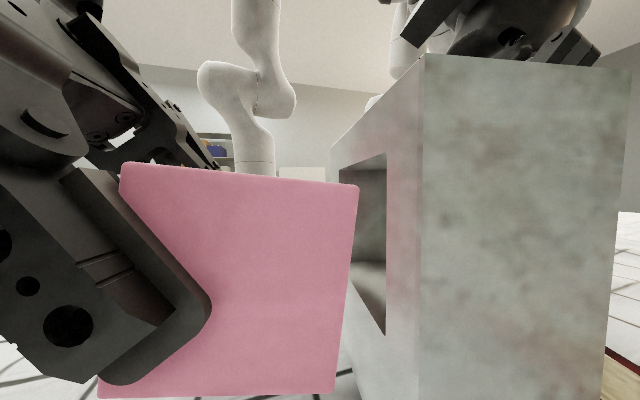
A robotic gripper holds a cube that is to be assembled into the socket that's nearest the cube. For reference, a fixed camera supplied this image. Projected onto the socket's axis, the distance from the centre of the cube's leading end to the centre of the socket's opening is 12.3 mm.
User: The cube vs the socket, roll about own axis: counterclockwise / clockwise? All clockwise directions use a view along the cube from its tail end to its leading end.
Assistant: counterclockwise
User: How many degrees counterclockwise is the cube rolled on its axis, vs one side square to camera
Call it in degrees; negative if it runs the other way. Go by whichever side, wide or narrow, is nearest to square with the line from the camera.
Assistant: -18
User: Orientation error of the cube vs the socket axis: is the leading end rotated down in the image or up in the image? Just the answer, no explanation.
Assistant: down
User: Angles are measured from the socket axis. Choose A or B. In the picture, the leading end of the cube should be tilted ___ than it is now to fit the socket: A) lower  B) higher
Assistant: B
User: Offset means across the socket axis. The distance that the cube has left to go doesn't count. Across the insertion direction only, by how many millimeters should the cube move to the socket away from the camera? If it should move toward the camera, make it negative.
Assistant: +5 mm
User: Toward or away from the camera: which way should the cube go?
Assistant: Away from the camera
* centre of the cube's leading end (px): (330, 257)
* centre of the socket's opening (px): (355, 227)
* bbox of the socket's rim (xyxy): [338, 151, 386, 338]
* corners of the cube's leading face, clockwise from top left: (327, 190), (362, 185), (335, 398), (315, 290)
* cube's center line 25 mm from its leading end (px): (259, 251)
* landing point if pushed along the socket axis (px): (362, 254)
